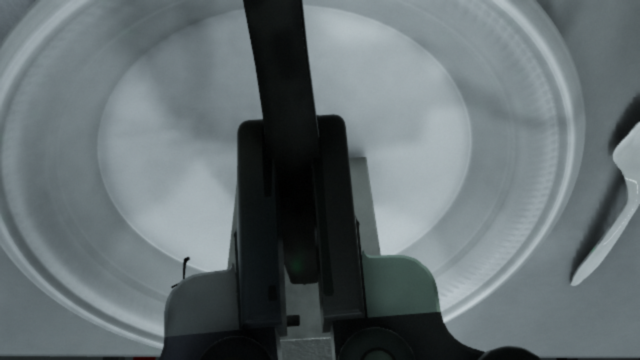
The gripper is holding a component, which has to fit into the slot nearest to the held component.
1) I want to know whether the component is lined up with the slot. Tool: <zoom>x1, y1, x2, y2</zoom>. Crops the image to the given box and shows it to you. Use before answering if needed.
<zoom>190, 180, 370, 360</zoom>
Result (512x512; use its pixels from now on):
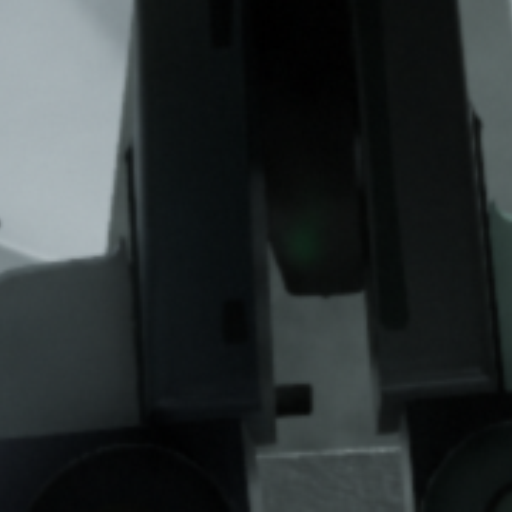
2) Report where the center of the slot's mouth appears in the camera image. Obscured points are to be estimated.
x=259, y=402
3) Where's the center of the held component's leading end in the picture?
x=326, y=288
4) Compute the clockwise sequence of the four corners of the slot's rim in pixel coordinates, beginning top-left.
x=206, y=389, x=312, y=383, x=312, y=415, x=204, y=422
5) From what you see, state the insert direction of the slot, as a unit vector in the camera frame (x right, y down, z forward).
[0.05, 0.72, 0.70]
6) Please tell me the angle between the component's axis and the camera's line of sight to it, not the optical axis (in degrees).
20
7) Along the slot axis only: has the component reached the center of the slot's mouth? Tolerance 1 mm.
No
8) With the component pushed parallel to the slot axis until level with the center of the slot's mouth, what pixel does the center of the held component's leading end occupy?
x=338, y=392
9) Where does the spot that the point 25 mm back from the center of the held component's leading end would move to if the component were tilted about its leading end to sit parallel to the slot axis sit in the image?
x=306, y=124
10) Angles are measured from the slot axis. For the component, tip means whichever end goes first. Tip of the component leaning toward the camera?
No
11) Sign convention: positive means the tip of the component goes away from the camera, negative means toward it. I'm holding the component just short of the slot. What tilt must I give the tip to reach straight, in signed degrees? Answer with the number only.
-15
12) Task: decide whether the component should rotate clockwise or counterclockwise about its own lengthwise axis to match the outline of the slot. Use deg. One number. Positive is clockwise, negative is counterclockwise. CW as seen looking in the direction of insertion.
-1
